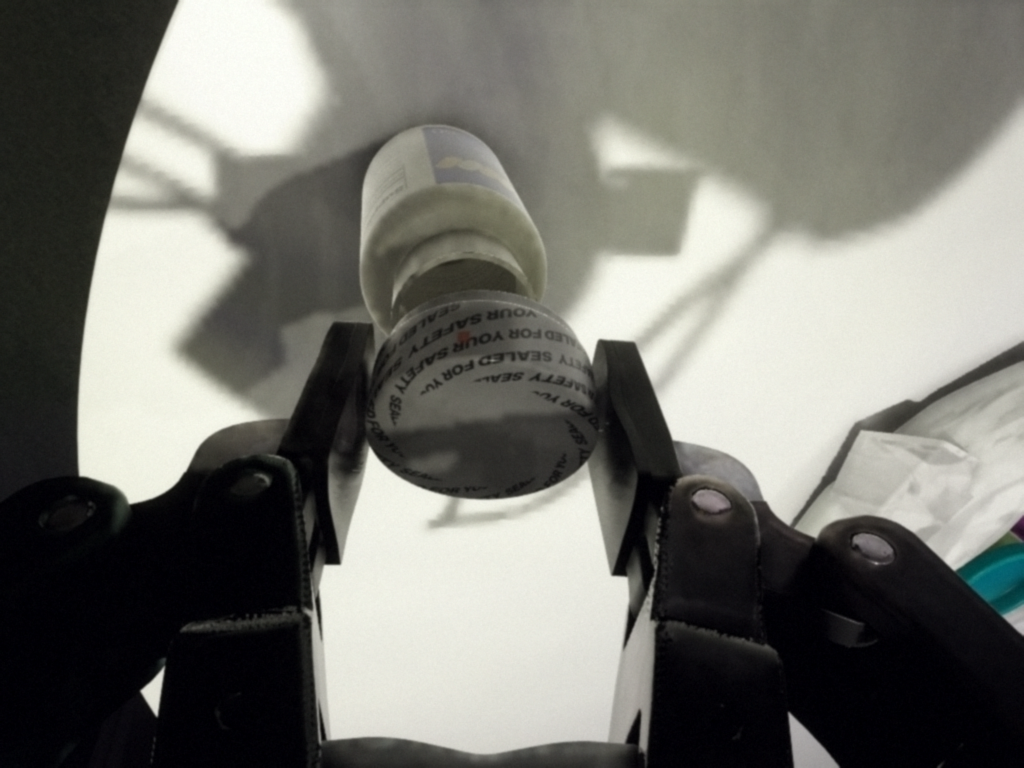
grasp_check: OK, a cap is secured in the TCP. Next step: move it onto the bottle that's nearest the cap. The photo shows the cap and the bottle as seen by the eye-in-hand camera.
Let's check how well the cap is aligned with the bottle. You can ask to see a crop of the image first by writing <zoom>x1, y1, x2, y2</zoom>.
<zoom>300, 140, 690, 530</zoom>
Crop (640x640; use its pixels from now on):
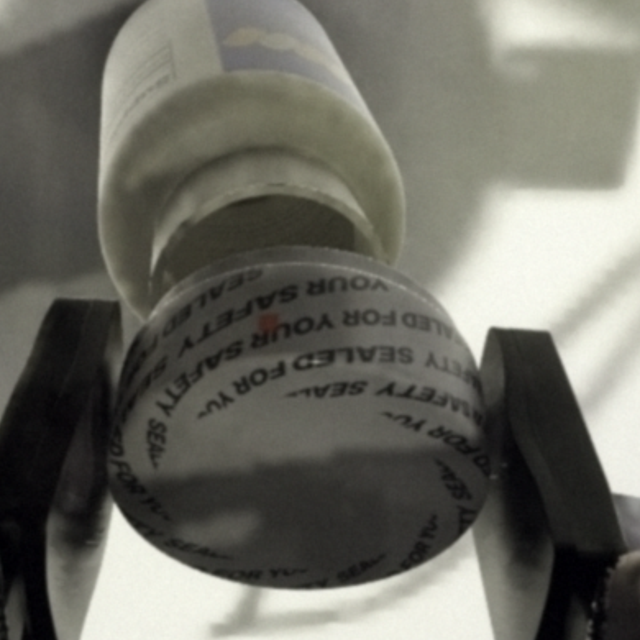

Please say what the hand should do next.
Tilt the cap's rear end 12 degrees right and 11 degrees to the near side, pivoting on its leading end. Move the cap 1 mm left and 4 mm to the far side. Then slide it straight on.
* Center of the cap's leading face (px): [303, 369]
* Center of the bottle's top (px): [273, 299]
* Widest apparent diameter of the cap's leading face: 326 px
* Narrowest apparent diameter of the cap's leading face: 224 px
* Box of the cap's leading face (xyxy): [139, 244, 465, 469]
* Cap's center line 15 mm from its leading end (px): [299, 473]
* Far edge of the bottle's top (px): [298, 396]
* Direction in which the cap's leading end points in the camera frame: [0.00, -0.75, 0.66]
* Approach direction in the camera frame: [-0.18, -0.57, 0.80]
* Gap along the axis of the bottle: 24 mm
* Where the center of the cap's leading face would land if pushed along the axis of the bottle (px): [277, 272]
